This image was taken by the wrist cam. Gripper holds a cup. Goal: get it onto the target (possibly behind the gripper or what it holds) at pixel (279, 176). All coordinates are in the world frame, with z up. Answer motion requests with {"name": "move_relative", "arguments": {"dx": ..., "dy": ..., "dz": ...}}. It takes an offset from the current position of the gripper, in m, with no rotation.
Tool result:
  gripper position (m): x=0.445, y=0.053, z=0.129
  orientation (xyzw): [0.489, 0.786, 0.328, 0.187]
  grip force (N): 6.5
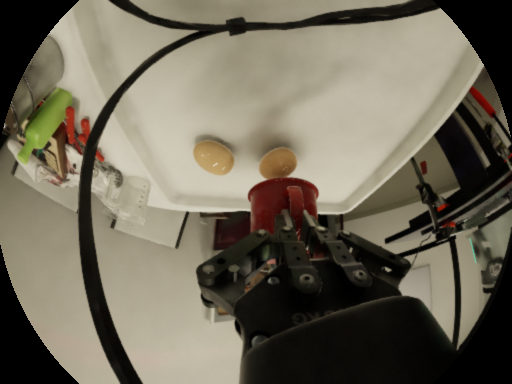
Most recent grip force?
6.5 N

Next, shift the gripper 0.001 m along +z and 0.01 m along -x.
{"name": "move_relative", "arguments": {"dx": -0.010, "dy": 0.000, "dz": 0.001}}
